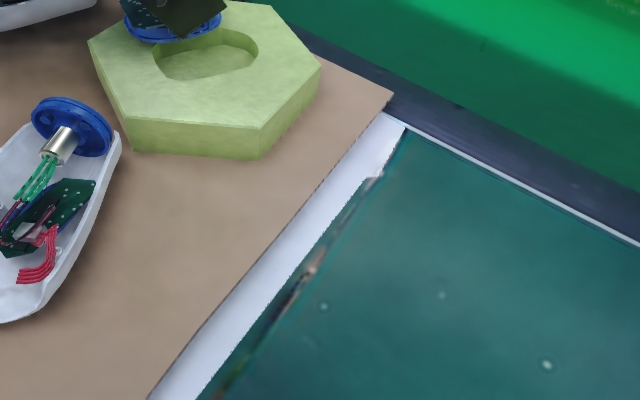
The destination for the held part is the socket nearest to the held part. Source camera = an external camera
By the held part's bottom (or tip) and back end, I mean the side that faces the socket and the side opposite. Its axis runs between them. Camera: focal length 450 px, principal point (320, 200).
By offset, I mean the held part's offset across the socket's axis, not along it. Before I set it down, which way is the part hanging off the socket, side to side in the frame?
Left
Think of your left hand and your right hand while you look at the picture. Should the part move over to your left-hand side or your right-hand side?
It should move over to the right-hand side.
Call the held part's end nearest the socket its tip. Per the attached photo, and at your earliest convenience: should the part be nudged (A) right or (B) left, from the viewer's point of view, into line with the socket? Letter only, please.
A
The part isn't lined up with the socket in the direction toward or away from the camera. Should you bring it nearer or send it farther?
Nearer
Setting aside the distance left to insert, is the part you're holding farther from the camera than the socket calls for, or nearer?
Farther
